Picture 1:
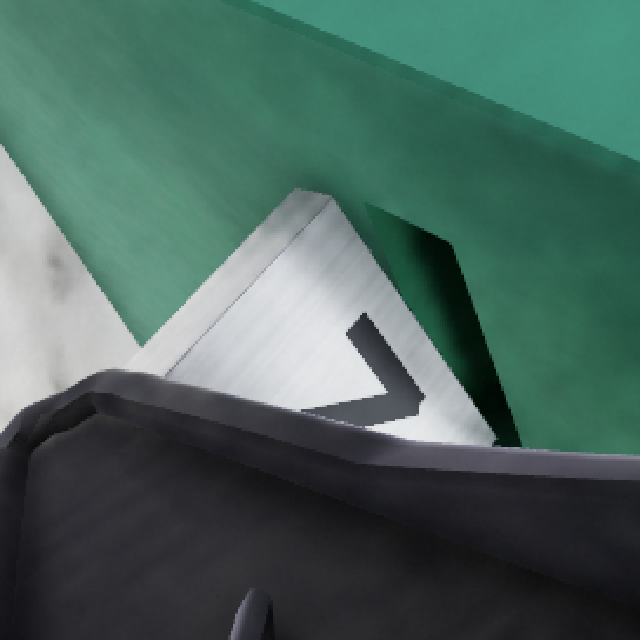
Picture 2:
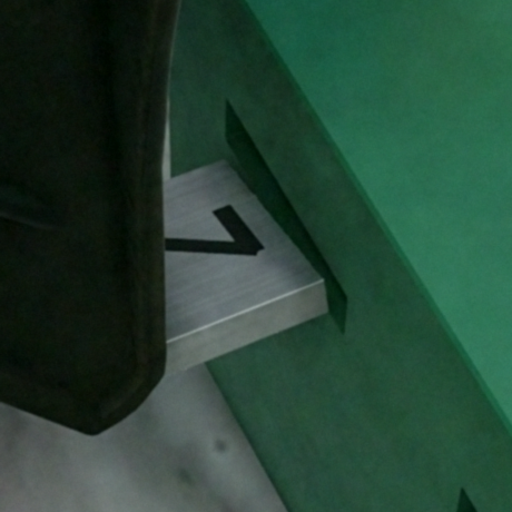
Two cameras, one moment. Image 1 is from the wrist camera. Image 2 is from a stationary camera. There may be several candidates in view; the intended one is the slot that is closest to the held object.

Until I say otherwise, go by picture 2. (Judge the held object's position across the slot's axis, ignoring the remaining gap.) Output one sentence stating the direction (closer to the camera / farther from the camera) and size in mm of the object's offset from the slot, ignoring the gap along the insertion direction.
The object is 5.5 mm farther from the camera.
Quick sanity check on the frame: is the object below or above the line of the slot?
Below
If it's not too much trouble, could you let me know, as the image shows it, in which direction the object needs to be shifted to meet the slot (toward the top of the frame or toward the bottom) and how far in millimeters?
Toward the top of the frame, 1.9 mm
